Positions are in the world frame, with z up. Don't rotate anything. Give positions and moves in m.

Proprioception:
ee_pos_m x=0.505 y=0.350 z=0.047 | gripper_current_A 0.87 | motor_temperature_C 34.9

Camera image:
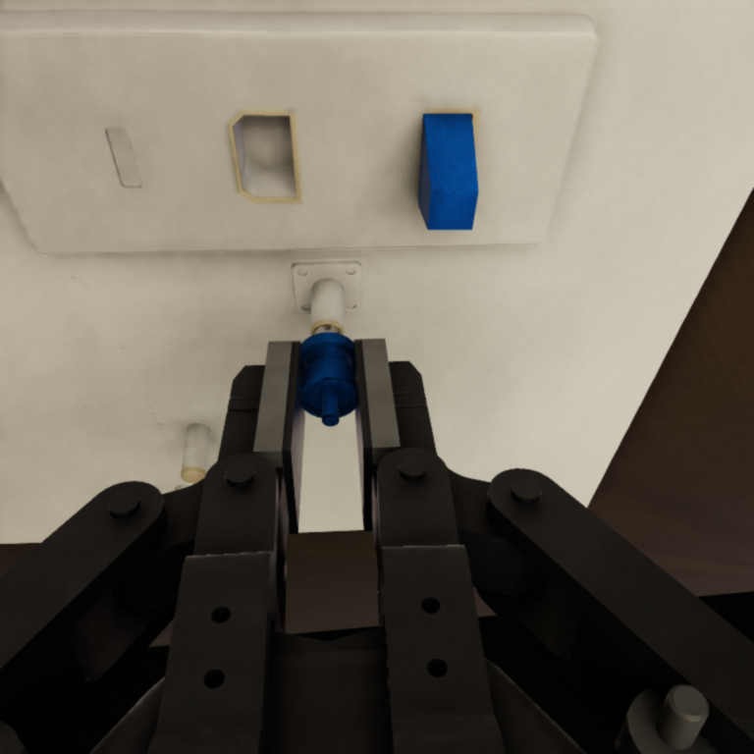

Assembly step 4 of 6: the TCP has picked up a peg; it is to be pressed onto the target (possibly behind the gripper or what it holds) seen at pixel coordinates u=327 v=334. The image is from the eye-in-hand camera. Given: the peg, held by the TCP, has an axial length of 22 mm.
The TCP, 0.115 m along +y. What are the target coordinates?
x=0.505 y=0.465 z=0.047
